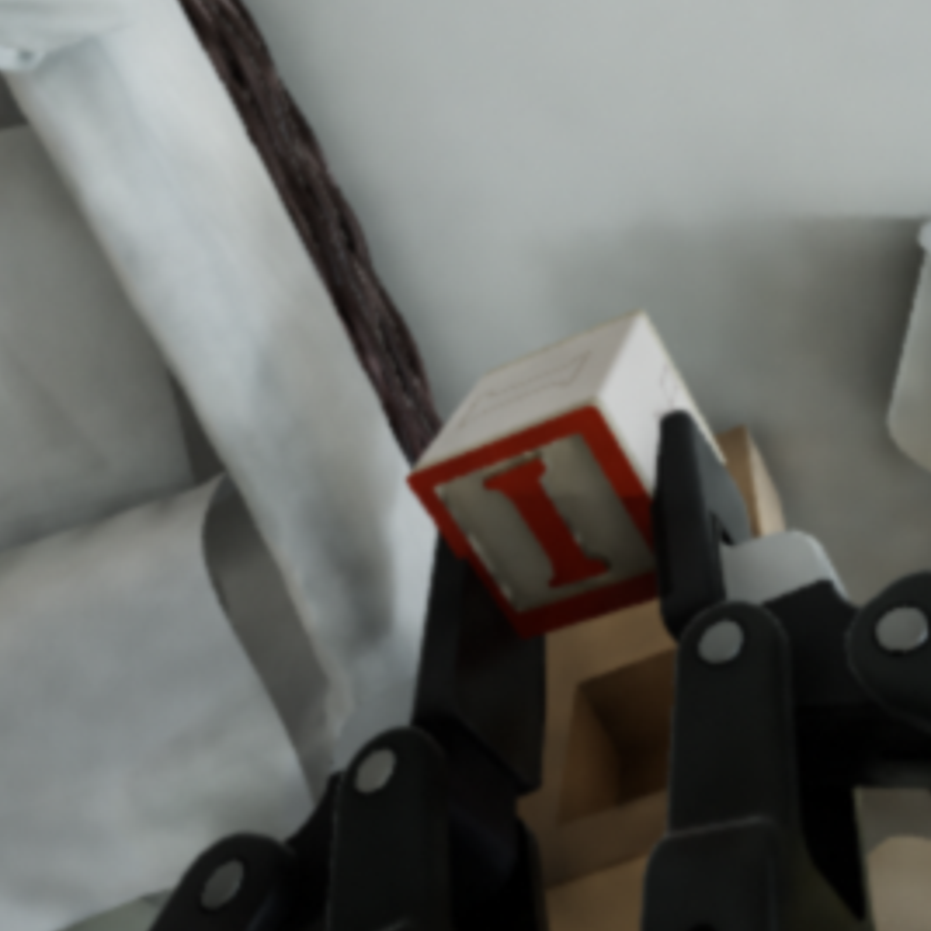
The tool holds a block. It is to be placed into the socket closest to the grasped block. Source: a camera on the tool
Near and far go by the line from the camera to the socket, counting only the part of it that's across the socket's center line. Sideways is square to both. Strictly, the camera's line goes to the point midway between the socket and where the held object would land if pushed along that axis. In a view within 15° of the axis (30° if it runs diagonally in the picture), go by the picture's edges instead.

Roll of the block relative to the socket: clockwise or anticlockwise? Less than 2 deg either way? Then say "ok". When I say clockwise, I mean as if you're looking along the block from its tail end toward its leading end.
clockwise

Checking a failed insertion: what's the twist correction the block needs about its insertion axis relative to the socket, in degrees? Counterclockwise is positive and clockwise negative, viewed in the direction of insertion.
10°

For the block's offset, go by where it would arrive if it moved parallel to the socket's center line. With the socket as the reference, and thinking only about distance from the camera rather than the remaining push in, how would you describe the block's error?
Further from the camera than the target

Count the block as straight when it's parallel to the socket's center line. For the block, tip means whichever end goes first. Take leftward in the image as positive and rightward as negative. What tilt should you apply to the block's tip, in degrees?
3°

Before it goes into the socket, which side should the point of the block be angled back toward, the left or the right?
It should be angled back toward the left.

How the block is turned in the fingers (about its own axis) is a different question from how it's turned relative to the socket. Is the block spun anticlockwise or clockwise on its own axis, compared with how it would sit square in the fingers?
clockwise
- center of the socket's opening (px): (653,717)
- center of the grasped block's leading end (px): (628,547)
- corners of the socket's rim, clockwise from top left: (576,683), (736,624), (749,760), (555,828)
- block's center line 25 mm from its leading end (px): (545,412)
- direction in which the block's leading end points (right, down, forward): [0.44, 0.83, 0.34]
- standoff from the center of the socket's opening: 26.9 mm
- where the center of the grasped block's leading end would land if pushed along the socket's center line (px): (699,681)
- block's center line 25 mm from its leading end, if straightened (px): (553,408)
